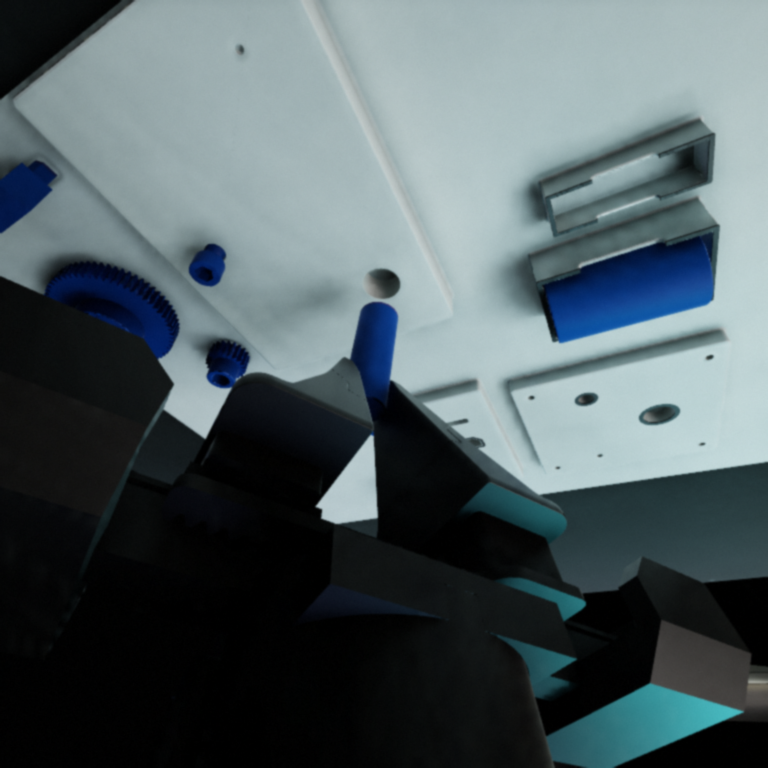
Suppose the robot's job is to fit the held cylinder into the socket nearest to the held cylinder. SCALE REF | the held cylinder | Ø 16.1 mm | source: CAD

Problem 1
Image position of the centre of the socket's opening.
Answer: (381, 284)

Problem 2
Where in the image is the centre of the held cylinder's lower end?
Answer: (379, 316)

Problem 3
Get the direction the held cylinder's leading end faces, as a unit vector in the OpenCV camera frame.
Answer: [0.11, -0.76, 0.64]

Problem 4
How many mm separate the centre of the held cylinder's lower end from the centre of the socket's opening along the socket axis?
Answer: 21.2 mm

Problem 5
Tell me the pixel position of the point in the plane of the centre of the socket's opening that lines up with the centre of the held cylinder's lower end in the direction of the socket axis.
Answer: (382, 284)

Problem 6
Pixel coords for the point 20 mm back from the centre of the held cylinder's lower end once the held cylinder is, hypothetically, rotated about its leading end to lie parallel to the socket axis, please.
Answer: (376, 350)

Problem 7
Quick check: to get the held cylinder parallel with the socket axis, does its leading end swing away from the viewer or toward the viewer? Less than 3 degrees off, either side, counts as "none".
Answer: none

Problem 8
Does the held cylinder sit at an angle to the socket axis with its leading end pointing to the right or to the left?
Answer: right

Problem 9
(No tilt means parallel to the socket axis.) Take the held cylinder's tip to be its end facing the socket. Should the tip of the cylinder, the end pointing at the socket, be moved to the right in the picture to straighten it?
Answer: No
